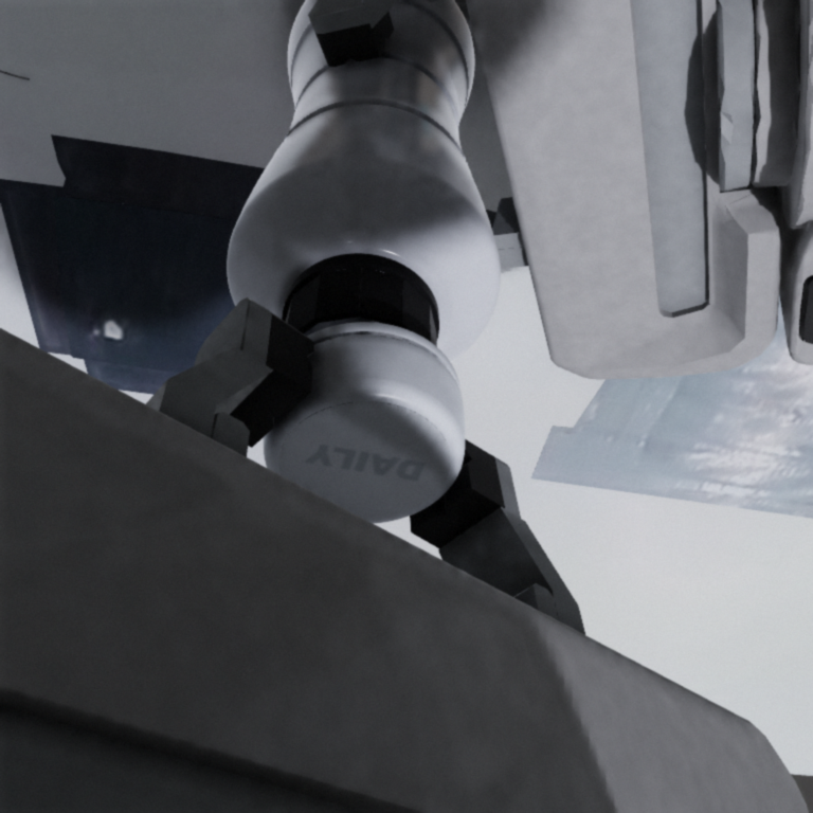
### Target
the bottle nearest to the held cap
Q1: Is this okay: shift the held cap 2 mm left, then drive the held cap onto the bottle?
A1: No. Swing the held cap's back end 3° left and 4° away from the camera, pivoting on its leading end. Then make that move, and slide it straight on.
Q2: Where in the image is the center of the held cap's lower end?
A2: [364, 399]
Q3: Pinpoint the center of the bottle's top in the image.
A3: [357, 374]
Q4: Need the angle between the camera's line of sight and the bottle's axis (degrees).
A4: 44
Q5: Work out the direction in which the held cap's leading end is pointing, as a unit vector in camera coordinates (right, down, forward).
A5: [-0.05, -0.67, 0.74]
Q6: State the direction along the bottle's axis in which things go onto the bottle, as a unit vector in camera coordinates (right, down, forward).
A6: [0.01, -0.72, 0.70]
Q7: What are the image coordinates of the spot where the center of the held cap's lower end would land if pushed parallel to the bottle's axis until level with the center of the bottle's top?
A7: [365, 375]
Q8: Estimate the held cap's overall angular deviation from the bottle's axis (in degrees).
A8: 5
